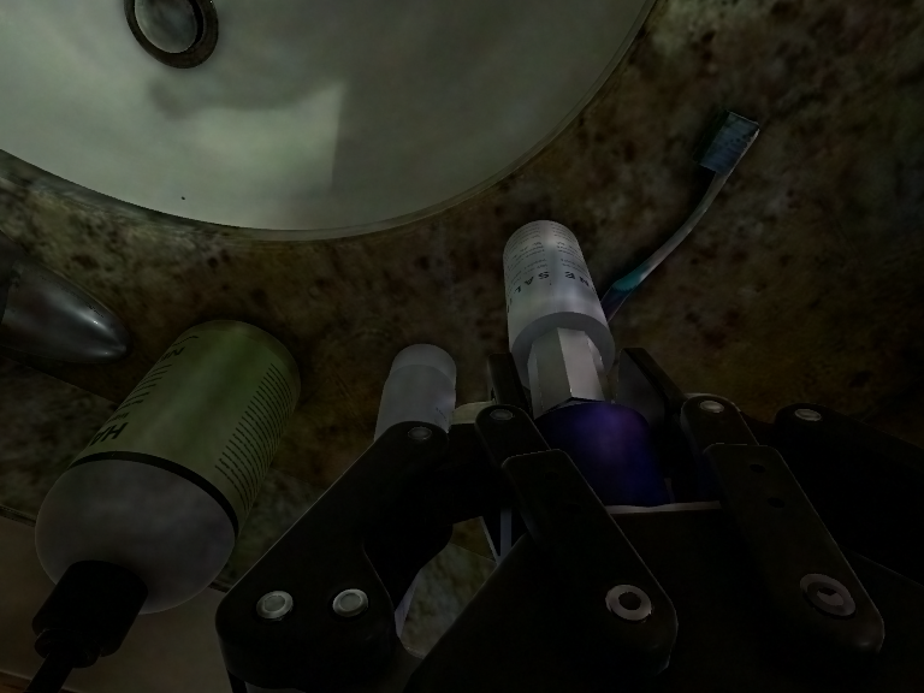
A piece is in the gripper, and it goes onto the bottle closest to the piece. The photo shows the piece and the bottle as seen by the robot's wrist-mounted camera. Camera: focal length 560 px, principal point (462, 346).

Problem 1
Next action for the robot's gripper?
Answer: Tilt the piece's back end 15° toward the camera, pivoting on its leading end. Move the piece 2.2 mm away from the camera. Then slide it straight on.
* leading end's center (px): (582, 439)
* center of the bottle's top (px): (578, 429)
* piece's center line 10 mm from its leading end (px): (589, 473)
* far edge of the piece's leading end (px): (588, 470)
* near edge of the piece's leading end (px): (574, 402)
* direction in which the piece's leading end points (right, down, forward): [-0.03, -0.74, 0.67]
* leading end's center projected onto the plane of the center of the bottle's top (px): (578, 423)
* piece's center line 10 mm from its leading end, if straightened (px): (588, 466)
